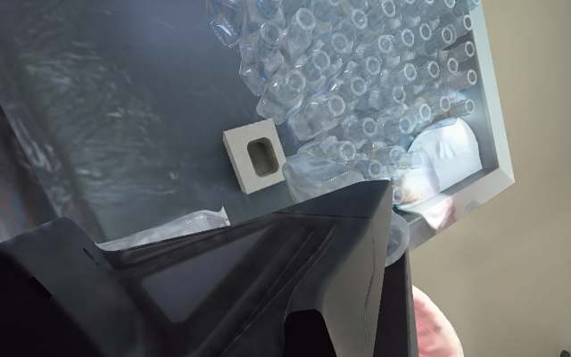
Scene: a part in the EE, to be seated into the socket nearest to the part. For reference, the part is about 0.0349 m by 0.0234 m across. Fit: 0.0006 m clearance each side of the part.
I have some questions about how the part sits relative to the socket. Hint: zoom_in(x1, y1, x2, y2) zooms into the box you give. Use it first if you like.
zoom_in(220, 110, 350, 240)
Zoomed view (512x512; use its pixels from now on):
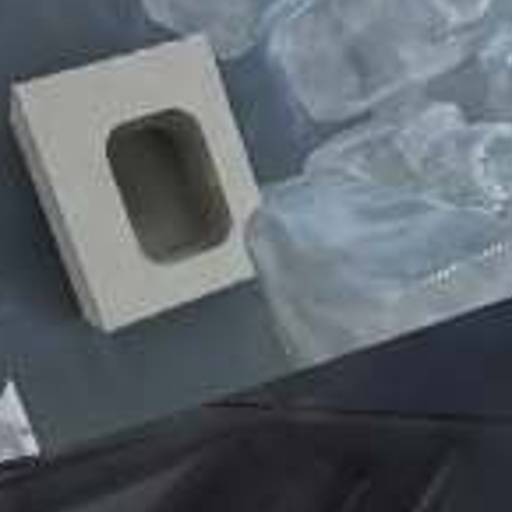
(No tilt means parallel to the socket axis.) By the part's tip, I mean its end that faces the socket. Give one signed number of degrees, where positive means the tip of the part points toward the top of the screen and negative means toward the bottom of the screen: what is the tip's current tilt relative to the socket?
11
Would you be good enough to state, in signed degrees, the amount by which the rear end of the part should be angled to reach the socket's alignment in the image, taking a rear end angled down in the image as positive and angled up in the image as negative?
-11°
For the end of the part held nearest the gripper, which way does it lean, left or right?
left
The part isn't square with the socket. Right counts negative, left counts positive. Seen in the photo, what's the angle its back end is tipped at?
6°
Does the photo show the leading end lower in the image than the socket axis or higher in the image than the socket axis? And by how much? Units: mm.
lower, 20.4 mm
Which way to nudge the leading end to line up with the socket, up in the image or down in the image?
up
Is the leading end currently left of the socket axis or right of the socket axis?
right
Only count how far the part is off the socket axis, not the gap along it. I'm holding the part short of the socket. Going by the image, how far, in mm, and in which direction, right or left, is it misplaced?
14.8 mm, right
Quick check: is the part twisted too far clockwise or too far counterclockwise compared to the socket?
counterclockwise
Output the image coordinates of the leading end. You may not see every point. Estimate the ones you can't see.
(325, 276)
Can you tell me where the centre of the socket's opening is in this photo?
(170, 186)
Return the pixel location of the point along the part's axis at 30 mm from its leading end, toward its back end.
(390, 325)
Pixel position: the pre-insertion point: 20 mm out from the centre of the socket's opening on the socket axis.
(189, 178)
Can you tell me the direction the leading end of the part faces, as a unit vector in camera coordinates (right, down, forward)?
[-0.21, -0.22, 0.95]
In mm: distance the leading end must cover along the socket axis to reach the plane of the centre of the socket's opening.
Can't tell exactly when looking along the axis: probably 52 to 71 mm. A side view would help.
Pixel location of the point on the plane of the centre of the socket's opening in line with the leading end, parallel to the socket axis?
(229, 269)
